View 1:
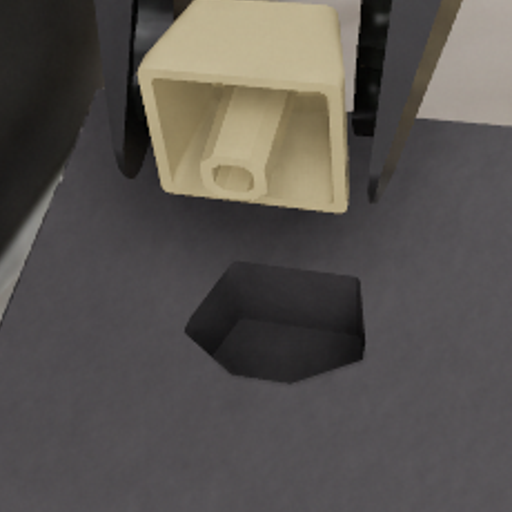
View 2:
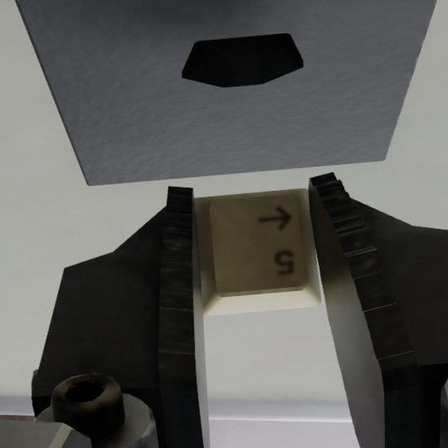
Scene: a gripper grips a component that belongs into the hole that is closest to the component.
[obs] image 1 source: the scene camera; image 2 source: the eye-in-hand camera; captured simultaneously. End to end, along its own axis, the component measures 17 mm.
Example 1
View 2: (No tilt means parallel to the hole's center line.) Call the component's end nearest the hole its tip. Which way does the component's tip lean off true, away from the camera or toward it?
Toward
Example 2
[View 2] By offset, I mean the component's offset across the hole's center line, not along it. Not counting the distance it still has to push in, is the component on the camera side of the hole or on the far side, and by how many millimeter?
On the camera side, 1 mm.
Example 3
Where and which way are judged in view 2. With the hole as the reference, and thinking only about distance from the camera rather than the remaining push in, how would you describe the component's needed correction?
Further from the camera
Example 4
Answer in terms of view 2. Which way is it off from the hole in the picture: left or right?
Left
